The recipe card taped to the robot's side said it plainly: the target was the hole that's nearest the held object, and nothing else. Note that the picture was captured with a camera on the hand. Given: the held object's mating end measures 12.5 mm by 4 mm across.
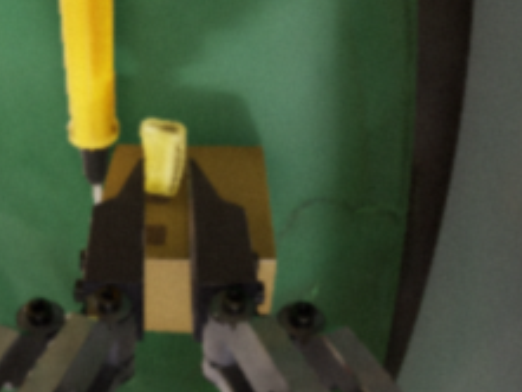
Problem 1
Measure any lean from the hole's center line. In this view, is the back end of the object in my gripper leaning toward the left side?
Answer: No
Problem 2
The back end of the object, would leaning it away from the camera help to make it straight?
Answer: Yes
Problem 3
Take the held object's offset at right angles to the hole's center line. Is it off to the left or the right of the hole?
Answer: right
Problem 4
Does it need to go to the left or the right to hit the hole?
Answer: left
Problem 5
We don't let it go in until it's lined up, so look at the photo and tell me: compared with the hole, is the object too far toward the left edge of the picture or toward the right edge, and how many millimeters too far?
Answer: Toward the right edge, 4.9 mm
